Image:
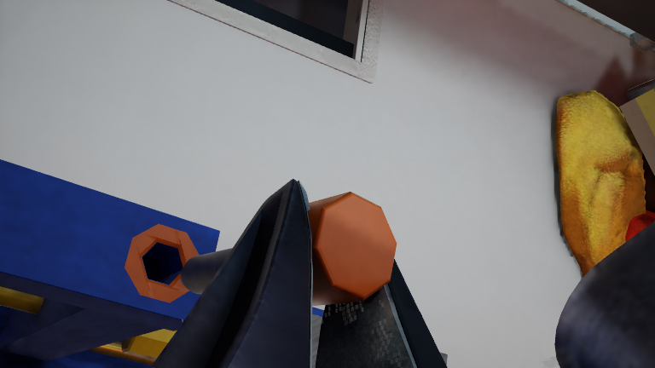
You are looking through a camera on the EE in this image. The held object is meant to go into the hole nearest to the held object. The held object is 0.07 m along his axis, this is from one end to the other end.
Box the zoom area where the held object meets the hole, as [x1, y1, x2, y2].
[90, 208, 250, 368]
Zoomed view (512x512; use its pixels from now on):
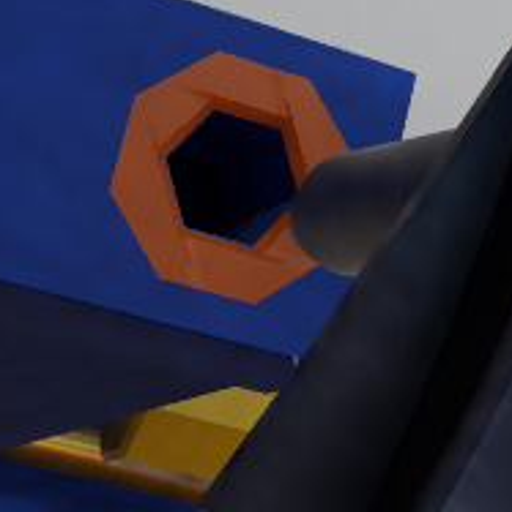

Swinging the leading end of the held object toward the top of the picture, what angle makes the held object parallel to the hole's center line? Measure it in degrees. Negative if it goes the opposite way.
-6

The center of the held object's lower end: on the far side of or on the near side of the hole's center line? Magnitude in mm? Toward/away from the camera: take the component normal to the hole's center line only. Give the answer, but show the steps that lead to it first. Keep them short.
Leading end at (322, 219), hole at (236, 176)
Gap along the axis ≈ 26.1 mm
Pushed straight in, it lands at (220, 261)
Its miss has a component of 49.3 px to the near side
Scale that way ≈ 10.51 px/mm
Offset = 49.3 / 10.51 = 4.7 mm
=> near side, 4.7 mm

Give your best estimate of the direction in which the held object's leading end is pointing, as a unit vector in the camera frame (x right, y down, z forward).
[-0.61, 0.18, 0.77]

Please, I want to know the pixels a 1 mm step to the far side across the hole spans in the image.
10.4
